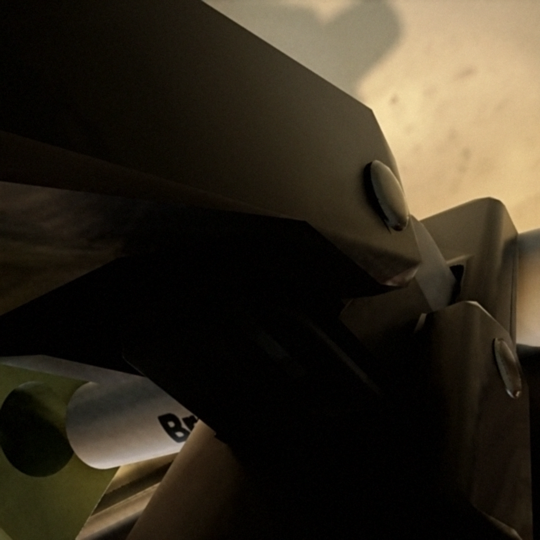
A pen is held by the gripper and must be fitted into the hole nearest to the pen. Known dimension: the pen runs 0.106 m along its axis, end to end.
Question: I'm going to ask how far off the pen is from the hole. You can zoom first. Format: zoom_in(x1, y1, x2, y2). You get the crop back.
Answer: zoom_in(0, 260, 280, 540)
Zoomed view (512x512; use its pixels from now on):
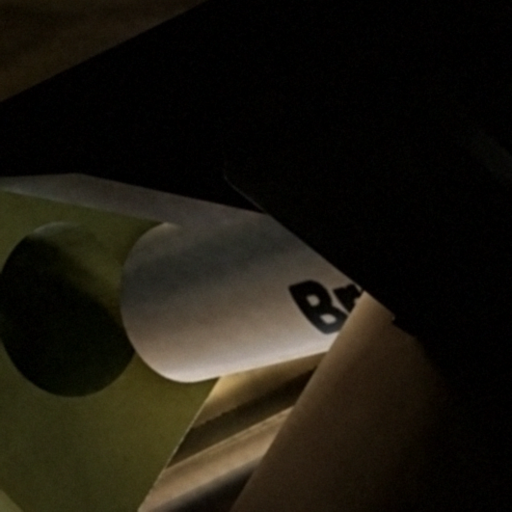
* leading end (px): [184, 300]
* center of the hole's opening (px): [73, 307]
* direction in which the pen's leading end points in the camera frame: [-0.80, 0.33, 0.50]
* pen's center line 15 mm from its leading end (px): [279, 271]
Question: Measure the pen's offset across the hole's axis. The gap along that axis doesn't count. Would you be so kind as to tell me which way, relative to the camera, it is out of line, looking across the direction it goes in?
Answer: Away from the camera
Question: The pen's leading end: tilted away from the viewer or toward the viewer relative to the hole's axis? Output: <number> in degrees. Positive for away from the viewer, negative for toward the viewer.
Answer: 1.3
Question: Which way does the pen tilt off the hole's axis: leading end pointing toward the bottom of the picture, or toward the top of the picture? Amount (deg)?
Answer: down, 0.4°
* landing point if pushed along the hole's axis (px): [135, 315]
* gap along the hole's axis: 8.3 mm
